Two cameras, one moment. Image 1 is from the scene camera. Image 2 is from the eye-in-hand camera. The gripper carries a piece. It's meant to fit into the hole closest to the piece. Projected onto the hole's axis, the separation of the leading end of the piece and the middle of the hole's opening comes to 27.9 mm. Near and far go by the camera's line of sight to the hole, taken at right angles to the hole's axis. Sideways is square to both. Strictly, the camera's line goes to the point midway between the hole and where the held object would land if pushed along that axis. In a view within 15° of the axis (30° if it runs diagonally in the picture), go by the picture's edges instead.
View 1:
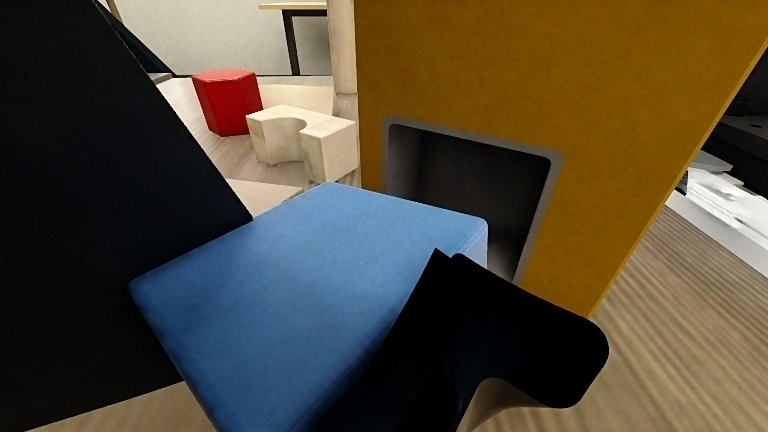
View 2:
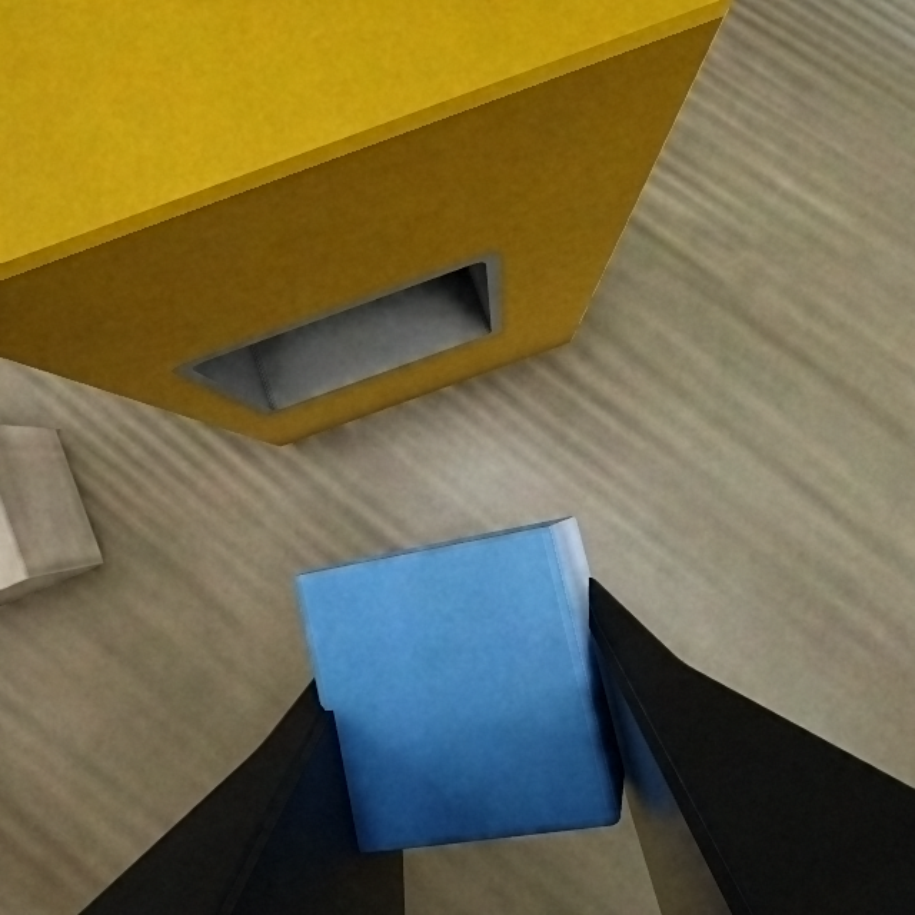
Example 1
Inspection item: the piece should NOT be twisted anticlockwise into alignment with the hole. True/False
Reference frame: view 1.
True
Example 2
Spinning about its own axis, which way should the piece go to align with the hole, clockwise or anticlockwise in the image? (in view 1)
It should go clockwise.
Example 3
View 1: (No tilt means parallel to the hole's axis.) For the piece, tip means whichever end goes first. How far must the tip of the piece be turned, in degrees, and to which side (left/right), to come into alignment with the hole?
8 degrees, left
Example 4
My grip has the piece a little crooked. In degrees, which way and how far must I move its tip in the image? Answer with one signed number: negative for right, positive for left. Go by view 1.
8°
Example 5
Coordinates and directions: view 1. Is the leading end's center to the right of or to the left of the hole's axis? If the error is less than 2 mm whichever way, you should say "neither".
neither
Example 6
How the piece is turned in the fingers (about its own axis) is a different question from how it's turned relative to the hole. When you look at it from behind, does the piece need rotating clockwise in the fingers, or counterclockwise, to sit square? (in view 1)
clockwise
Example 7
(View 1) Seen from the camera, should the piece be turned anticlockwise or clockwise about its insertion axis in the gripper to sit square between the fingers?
Clockwise
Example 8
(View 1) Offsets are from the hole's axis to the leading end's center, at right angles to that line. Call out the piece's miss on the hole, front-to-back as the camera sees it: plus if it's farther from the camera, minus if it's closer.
-4.3 mm
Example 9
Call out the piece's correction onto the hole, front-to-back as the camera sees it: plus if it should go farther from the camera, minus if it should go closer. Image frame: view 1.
+4.3 mm
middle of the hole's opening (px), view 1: [451, 205]
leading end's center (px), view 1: [402, 271]
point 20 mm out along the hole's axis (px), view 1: [411, 254]
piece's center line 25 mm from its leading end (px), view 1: [268, 391]
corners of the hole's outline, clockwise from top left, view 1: [387, 121], [557, 159], [510, 284], [386, 234]
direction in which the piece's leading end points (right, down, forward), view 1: [0.65, -0.44, 0.62]
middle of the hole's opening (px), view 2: [365, 347]
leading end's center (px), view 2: [448, 542]
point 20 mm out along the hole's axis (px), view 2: [414, 489]
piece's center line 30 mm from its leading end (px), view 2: [497, 787]
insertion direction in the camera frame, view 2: [-0.33, -0.94, 0.09]
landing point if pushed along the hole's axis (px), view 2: [376, 335]
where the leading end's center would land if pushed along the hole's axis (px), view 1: [462, 195]
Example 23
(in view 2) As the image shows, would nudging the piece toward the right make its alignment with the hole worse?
Yes
